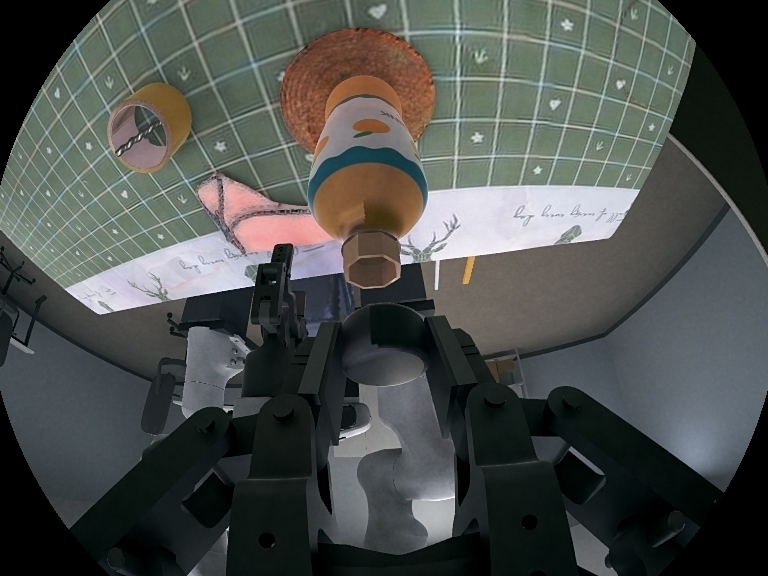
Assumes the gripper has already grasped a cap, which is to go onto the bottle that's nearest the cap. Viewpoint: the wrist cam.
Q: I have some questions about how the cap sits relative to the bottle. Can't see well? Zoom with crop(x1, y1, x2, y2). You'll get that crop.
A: crop(280, 200, 480, 400)
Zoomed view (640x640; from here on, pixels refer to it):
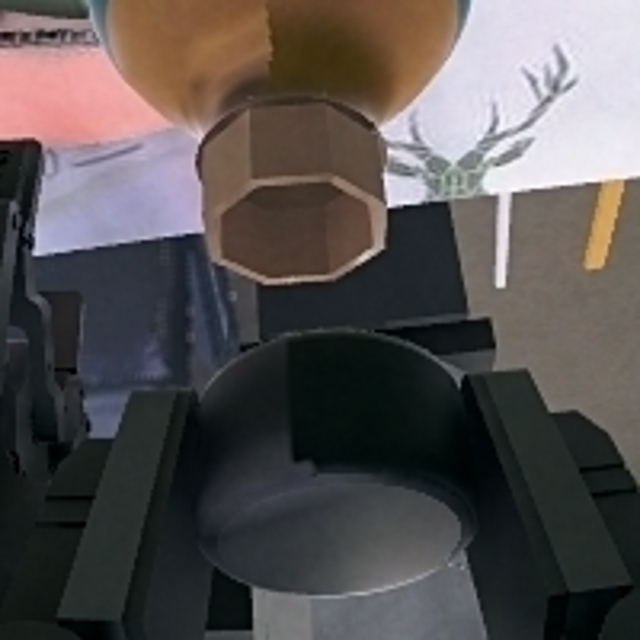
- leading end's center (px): (329, 407)
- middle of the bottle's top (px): (295, 234)
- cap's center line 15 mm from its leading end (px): (338, 523)
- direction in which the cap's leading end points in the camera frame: [-0.06, -0.71, 0.70]
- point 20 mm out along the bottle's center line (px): (304, 375)
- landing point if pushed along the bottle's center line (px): (315, 232)
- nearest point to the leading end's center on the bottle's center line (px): (306, 409)
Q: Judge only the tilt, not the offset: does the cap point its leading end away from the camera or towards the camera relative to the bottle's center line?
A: away
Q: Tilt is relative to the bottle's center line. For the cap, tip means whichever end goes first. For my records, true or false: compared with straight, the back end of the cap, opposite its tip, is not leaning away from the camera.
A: True
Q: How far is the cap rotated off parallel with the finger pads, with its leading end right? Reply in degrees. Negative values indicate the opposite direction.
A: -1
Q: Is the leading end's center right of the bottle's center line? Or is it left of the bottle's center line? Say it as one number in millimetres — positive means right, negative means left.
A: 2.6
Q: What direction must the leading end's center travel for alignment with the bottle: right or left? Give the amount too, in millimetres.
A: left, 2.6 mm
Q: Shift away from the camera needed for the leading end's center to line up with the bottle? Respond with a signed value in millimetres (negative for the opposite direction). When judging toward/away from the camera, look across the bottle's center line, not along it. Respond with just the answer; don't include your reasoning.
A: 0.2
